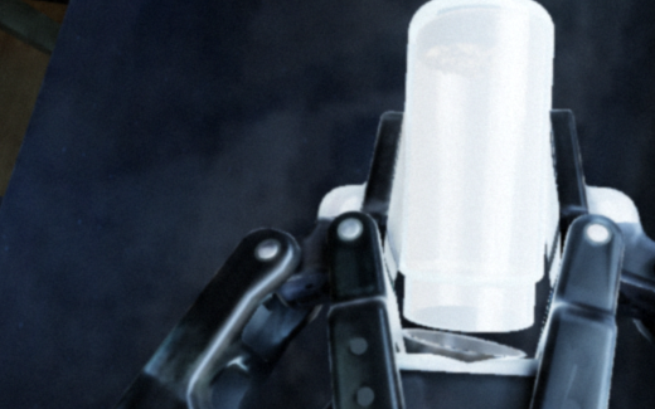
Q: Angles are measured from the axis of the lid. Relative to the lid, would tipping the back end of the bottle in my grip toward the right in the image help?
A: Yes

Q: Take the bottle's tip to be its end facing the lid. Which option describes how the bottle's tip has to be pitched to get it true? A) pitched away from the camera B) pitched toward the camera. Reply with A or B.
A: B

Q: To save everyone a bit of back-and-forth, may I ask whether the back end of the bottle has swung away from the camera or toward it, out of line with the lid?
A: Toward

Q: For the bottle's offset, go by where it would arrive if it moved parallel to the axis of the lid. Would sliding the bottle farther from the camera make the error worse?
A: No

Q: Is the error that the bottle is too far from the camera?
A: No

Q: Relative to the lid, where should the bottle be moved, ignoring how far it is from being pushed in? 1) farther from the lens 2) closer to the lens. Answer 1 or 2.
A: 1
